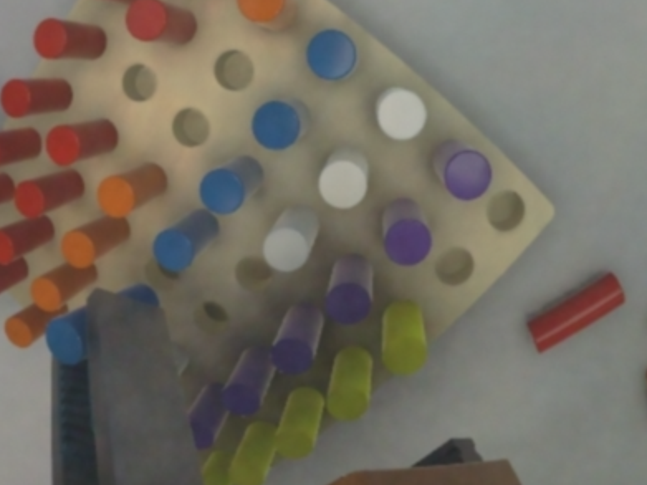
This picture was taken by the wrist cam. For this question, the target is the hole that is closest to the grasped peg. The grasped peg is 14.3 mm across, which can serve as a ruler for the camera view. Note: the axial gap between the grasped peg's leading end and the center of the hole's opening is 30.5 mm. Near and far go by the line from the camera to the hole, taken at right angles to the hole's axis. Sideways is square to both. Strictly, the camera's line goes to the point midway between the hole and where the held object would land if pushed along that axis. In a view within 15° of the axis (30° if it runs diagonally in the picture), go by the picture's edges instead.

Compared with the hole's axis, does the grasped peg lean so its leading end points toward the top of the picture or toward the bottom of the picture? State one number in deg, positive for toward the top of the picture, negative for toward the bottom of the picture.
-10
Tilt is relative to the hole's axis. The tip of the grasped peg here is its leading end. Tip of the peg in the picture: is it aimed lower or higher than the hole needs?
lower
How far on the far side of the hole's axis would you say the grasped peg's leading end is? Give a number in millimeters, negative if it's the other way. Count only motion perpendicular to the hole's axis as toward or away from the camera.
-5.0
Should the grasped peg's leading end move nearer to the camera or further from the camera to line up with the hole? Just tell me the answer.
Further
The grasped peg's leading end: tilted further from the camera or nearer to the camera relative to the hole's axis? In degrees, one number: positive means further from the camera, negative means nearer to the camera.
-4
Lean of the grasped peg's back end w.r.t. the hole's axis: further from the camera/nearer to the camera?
Further
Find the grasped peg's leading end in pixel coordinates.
[142, 302]
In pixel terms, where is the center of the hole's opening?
[161, 273]
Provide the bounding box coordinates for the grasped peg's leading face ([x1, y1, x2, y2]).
[125, 282, 160, 322]
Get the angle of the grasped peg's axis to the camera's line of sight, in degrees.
39°
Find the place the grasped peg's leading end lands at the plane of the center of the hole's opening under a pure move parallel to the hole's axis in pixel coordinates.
[175, 272]
